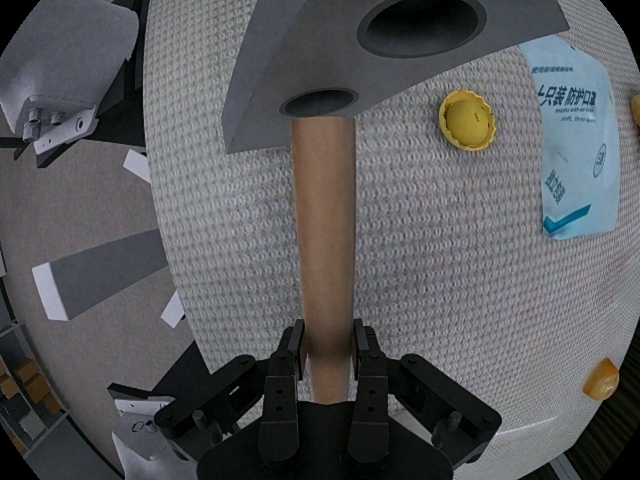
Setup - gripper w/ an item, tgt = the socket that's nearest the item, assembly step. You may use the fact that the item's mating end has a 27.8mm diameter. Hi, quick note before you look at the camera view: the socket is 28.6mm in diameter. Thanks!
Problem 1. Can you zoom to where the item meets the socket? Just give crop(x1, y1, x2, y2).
crop(170, 0, 540, 370)
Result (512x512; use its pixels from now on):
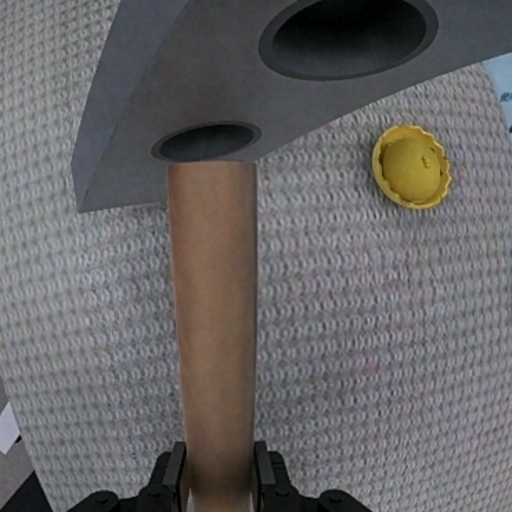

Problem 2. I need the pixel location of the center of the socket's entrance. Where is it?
(206, 143)

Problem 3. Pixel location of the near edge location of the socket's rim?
(203, 126)

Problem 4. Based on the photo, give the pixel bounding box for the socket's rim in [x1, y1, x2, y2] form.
[158, 124, 254, 159]

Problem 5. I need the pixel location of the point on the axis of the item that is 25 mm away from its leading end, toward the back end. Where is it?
(214, 242)

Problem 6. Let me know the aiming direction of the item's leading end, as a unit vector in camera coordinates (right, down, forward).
[-0.04, -0.92, -0.40]

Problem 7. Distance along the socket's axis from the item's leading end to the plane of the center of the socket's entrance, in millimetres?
5.4 mm

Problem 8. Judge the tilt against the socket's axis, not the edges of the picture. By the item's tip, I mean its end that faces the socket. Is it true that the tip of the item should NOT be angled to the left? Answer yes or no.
no

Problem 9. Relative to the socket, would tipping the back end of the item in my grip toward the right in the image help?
Yes

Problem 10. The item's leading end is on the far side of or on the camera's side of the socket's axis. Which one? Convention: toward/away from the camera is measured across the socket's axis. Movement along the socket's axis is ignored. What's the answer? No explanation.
Far side

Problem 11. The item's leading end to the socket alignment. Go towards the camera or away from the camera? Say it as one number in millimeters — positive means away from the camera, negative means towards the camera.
-4.7

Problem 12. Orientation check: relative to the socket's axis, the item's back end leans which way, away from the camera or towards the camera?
Away

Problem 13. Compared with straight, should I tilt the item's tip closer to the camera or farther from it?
Farther from the camera.

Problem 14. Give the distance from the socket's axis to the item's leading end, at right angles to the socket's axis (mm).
4.7
